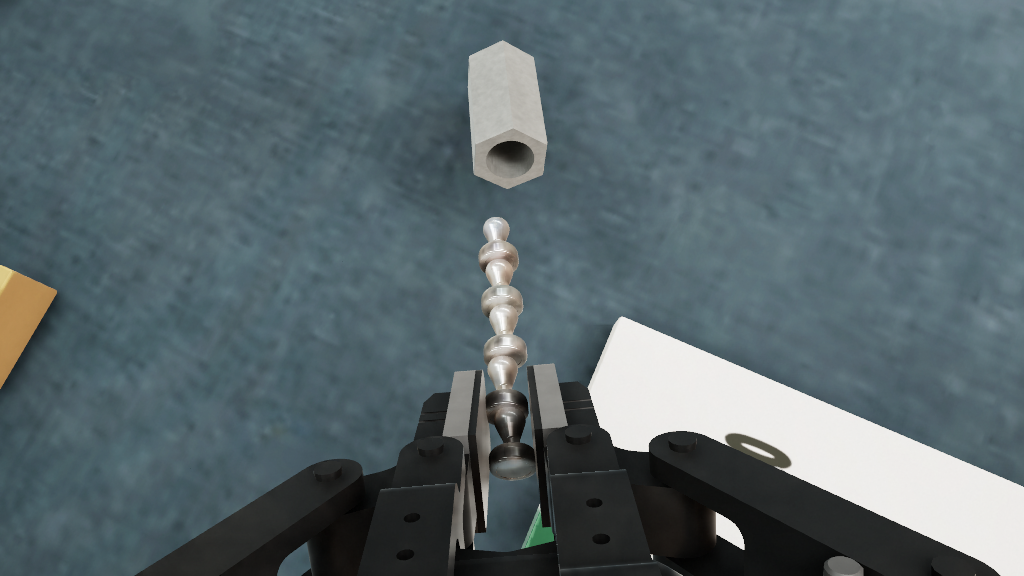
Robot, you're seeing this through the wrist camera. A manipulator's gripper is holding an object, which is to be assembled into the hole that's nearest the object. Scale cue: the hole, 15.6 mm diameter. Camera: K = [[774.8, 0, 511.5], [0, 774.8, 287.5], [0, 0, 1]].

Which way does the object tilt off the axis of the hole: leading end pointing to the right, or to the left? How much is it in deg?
Right, 0.7 deg
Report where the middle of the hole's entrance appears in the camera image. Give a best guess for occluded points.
(510, 160)
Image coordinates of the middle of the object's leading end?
(495, 223)
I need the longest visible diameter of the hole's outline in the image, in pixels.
49 px
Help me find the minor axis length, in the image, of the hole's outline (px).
37 px
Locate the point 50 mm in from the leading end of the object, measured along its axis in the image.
(505, 366)
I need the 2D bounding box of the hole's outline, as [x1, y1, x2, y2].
[485, 140, 534, 178]
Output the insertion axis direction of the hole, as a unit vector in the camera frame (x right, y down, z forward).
[-0.08, -0.78, 0.62]
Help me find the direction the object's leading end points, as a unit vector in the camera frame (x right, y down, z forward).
[-0.06, -0.78, 0.63]
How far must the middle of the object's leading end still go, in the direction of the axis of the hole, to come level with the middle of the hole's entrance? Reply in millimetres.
26.5 mm
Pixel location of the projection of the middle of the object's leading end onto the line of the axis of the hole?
(516, 221)
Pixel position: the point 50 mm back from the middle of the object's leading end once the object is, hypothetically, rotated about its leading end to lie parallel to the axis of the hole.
(508, 367)
